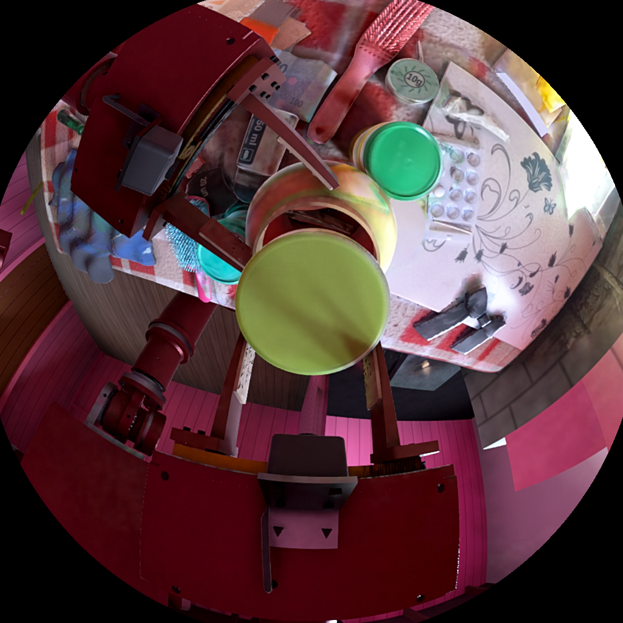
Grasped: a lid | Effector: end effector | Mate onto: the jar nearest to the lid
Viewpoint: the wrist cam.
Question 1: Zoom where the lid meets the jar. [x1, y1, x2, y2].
[190, 160, 450, 420]
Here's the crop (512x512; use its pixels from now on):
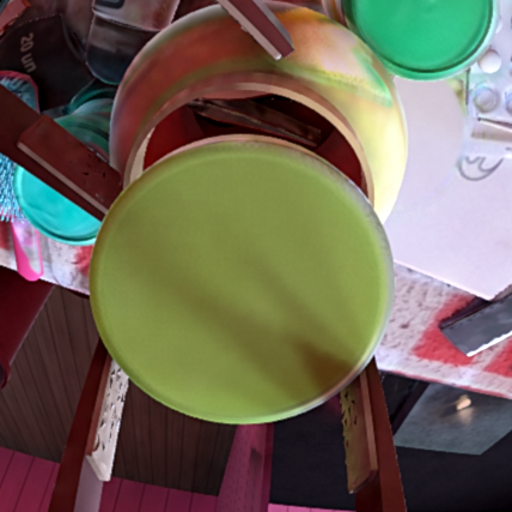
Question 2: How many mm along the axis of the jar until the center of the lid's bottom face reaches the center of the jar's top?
16.7 mm
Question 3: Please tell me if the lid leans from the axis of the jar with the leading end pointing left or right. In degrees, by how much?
left, 2.9°
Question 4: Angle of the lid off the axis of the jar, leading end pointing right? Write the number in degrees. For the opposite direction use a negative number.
-2.9
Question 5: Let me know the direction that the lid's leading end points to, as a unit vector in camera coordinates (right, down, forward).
[0.01, -0.41, 0.91]
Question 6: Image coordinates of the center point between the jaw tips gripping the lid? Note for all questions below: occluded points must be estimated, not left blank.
(235, 364)
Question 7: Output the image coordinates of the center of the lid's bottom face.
(242, 279)
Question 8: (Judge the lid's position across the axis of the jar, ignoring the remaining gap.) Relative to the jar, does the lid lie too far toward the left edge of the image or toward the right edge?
It lies too far toward the right edge.
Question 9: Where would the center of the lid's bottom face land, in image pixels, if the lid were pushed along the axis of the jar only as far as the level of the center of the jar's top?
(246, 247)
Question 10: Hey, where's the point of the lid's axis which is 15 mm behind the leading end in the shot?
(241, 301)
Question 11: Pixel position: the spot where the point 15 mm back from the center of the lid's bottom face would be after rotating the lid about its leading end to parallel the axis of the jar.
(236, 314)
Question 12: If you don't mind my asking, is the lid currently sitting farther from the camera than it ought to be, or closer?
farther
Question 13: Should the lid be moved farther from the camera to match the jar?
No
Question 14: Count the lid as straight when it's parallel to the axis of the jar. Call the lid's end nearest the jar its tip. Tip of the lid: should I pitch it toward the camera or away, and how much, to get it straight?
Toward, 17.4°
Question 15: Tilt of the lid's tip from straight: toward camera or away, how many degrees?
Away, 17.4°
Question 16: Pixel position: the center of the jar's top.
(246, 208)
